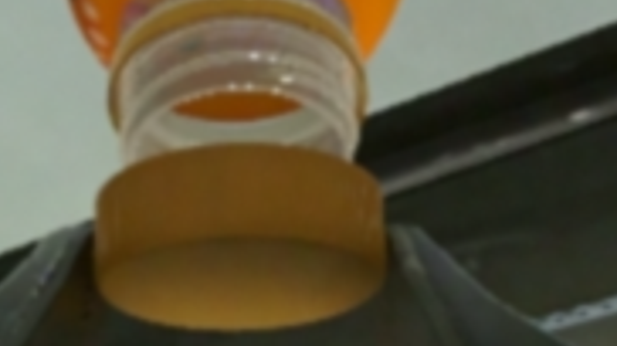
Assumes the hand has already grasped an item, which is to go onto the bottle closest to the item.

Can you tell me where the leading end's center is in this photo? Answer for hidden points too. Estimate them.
(238, 207)
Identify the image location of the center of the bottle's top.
(239, 163)
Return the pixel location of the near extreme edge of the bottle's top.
(237, 84)
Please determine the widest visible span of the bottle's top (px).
228 px
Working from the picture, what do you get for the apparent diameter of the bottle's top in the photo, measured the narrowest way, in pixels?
142 px
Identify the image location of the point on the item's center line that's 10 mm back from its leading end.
(240, 275)
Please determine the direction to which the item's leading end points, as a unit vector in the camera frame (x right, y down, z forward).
[-0.02, -0.90, 0.43]
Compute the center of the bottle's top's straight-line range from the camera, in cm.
14.9 cm
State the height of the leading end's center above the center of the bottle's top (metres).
0.0096 m
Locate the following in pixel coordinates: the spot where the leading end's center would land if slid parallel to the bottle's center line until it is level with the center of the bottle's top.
(237, 154)
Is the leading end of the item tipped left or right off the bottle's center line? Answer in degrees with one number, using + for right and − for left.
-0.4
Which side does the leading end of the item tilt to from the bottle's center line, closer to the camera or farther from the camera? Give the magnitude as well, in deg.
Closer, 12.3°
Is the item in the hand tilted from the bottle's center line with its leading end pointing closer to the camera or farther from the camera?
Closer
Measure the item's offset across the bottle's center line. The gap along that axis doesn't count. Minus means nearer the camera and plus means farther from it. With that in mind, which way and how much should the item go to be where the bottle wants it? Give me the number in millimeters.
+2.2 mm
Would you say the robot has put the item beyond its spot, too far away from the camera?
No
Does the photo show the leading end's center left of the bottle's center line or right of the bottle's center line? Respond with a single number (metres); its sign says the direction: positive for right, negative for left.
-0.0003
